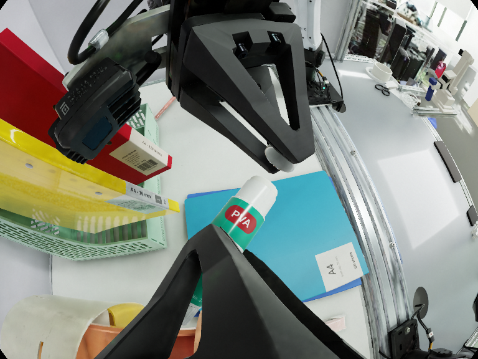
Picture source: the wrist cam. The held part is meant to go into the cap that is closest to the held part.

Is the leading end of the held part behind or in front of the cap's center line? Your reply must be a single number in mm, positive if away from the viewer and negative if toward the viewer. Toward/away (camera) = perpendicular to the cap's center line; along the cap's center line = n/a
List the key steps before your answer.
Leading end at [264, 185], cap at [279, 160]
Gap along the axis ≈ 18.8 mm
Pushed straight in, it lands at [284, 160]
Its miss has a component of 3.2 px toward the viewer
Scale that way ≈ 0.92 px/mm
Offset = 3.2 / 0.92 = 3.5 mm
Final answer: -3.5
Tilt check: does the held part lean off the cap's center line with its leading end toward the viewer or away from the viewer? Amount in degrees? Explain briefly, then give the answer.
If it were straight, the held part would be seen about 68° from end-on
It's seen about 63° from end-on
Its tail end leans 68 - 63 = 5° toward the viewer, so its leading end points away from the viewer
Final answer: 5° away
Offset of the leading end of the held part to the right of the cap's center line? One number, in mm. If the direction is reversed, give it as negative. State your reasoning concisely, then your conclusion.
Leading end at [264, 185], cap at [279, 160]
Gap along the axis ≈ 18.8 mm
Pushed straight in, it lands at [284, 160]
Its miss has a component of 4.3 px to the right
Scale that way ≈ 1.83 px/mm
Offset = 4.3 / 1.83 = 2.3 mm
Final answer: 2.3
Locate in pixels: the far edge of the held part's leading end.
[260, 190]
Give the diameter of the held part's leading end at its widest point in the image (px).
31
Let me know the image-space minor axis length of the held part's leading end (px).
14
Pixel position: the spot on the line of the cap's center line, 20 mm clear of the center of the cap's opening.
[258, 186]
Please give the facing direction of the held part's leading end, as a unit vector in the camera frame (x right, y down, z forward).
[0.57, -0.71, 0.40]
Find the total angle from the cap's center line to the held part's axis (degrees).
6
